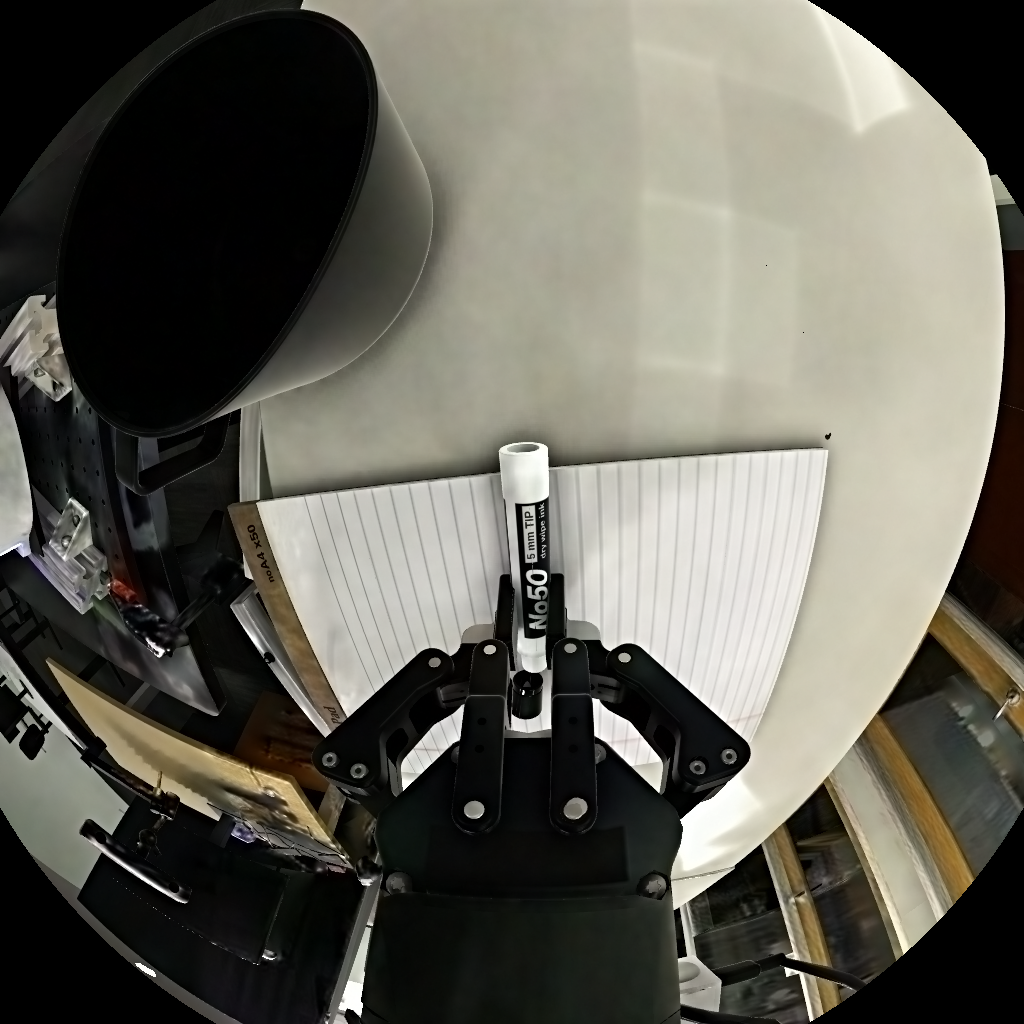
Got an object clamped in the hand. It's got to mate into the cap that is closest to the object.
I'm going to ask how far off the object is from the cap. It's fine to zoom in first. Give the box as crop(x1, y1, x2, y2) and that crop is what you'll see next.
crop(440, 580, 600, 740)
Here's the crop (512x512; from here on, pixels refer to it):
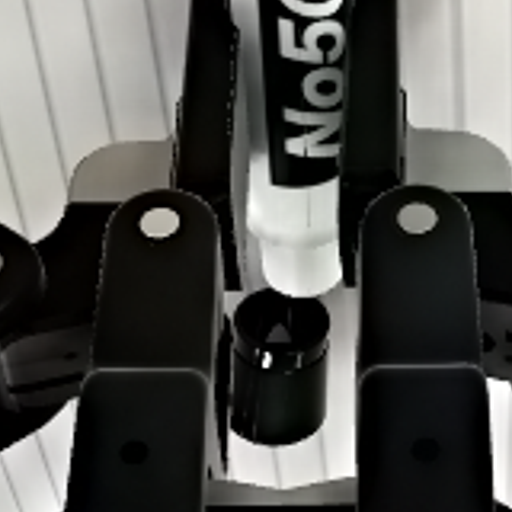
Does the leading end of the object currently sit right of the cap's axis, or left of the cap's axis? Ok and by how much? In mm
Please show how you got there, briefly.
Leading end at (303, 268), cap at (281, 318)
Gap along the axis ≈ 12.9 mm
Pushed straight in, it lands at (297, 326)
Its miss has a component of 16.5 px right
Scale that way ≈ 6.34 px/mm
Offset = 16.5 / 6.34 = 2.6 mm
=> 2.6 mm right
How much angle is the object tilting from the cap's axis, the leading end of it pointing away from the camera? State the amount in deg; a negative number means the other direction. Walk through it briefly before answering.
Leading end at (303, 268)
30 mm back along its center line: (296, 118)
If it were straight, that would be at (317, 113)
The difference has a component of 5.0 px toward the camera
At about 4.31 px/mm, that's 5.0 / 4.31 = 1.2 mm
Its tail end leans asin(1.2 / 30) = 2° that way, so its leading end points away from the camera
=> +2
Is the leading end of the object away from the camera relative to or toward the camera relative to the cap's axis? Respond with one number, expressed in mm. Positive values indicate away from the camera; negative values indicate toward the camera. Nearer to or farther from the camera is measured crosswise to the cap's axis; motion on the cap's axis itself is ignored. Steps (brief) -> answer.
Leading end at (303, 268), cap at (281, 318)
Gap along the axis ≈ 12.9 mm
Pushed straight in, it lands at (297, 326)
Its miss has a component of 6.4 px toward the camera
Scale that way ≈ 4.45 px/mm
Offset = 6.4 / 4.45 = 1.4 mm
=> -1.4
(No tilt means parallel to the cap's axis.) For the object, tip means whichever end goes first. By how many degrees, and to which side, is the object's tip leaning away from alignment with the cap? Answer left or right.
6 degrees, right
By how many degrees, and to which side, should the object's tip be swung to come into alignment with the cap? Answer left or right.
6 degrees, left
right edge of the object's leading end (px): (343, 269)
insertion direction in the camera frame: [-0.04, 0.92, 0.38]
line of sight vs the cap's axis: 44°
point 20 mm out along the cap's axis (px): (289, 227)
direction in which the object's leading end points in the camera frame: [0.07, 0.91, 0.41]
